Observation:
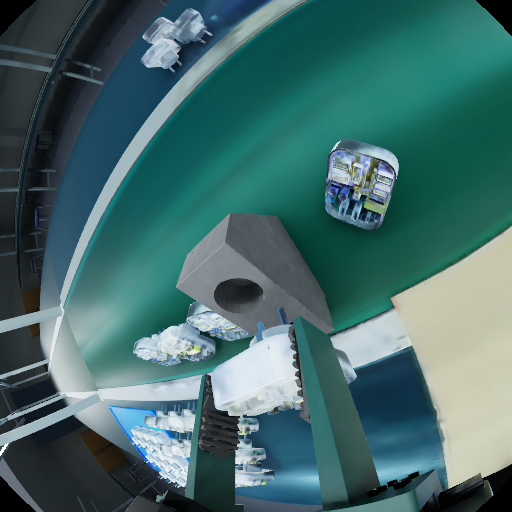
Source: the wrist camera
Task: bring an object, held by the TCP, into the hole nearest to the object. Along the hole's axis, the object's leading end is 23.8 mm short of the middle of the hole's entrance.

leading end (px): (269, 315)
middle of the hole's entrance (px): (239, 297)
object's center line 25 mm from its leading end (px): (279, 346)
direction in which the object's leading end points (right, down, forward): [-0.21, -0.65, 0.73]
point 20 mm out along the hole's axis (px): (238, 317)
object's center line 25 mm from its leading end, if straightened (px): (271, 345)
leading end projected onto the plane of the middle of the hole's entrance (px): (267, 291)
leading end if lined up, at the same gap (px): (237, 321)
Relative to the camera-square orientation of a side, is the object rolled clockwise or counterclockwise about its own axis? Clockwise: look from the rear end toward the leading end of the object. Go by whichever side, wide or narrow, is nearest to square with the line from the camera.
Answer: counterclockwise
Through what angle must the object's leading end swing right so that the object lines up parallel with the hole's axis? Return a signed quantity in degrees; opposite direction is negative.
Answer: 11.3
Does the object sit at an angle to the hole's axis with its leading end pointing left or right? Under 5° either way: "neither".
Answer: left
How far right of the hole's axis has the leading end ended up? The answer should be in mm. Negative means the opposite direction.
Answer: 22.0
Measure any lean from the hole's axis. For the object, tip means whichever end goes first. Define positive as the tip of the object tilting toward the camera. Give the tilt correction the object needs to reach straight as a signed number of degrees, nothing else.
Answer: -5.7
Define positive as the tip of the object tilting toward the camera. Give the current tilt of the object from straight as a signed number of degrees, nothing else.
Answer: 5.7
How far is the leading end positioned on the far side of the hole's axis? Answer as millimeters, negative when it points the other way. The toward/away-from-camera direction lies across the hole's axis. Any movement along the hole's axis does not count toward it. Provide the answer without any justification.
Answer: -6.5
